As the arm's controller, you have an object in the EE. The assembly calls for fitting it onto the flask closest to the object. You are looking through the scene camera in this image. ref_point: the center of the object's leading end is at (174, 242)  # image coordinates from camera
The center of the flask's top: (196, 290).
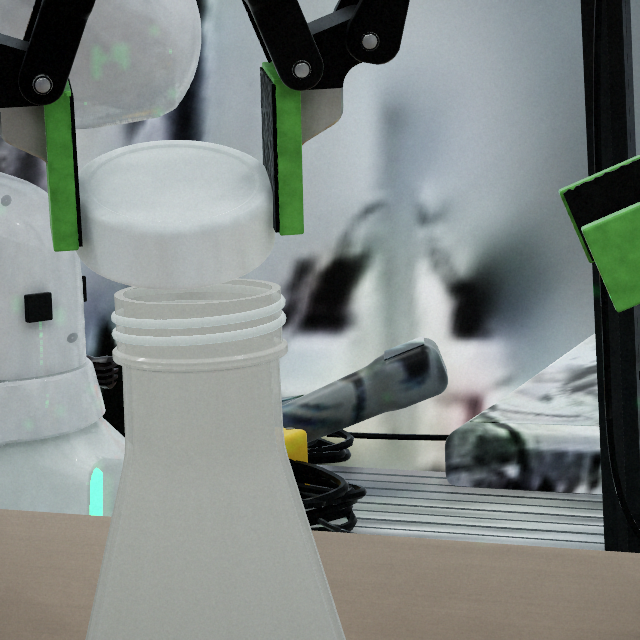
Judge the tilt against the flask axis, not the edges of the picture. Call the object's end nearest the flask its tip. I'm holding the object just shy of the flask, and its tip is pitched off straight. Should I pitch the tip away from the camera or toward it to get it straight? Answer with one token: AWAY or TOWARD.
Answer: TOWARD
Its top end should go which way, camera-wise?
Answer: Away from the camera.
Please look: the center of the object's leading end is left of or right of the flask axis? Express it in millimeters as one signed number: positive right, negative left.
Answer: -5.2
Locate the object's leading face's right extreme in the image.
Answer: (274, 239)
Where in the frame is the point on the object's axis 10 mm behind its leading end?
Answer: (174, 209)
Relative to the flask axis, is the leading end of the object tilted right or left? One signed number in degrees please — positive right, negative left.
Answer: -1
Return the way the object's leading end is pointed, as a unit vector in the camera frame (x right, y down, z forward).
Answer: [-0.01, 0.86, 0.51]
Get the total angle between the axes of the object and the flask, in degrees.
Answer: 21
